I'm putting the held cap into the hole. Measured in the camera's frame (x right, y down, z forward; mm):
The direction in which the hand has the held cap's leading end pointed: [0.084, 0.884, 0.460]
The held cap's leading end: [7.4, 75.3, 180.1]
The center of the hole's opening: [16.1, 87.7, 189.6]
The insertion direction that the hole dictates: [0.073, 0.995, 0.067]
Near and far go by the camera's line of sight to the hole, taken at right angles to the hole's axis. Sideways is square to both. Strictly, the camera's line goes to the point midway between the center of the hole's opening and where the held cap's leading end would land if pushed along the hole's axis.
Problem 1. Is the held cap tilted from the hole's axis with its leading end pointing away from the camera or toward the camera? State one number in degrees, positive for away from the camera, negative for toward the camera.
24

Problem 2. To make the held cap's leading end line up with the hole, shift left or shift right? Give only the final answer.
Right

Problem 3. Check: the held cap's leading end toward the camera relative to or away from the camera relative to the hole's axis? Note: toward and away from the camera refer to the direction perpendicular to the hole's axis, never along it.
Toward
